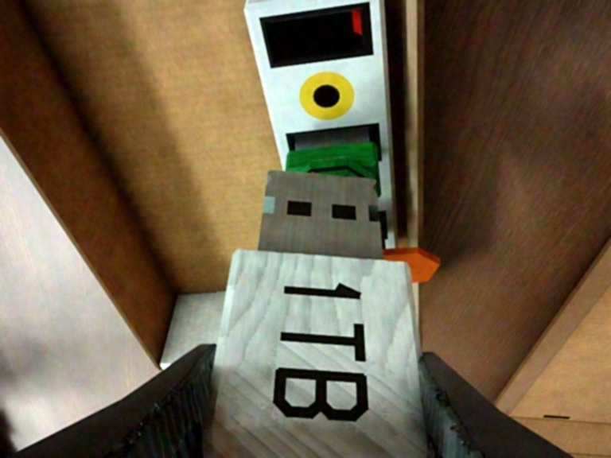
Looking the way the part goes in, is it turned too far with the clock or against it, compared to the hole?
With it
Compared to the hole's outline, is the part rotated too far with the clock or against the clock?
with
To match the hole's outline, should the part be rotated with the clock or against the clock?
against
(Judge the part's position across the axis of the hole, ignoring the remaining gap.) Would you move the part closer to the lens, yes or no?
Yes
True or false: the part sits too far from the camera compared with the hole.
True
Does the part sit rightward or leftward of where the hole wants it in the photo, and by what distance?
Rightward, 2.7 mm
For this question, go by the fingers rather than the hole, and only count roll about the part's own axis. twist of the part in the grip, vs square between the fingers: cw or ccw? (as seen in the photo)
cw
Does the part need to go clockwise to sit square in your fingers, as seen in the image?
No
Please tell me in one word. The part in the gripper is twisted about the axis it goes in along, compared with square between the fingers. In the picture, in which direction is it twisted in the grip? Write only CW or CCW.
CW
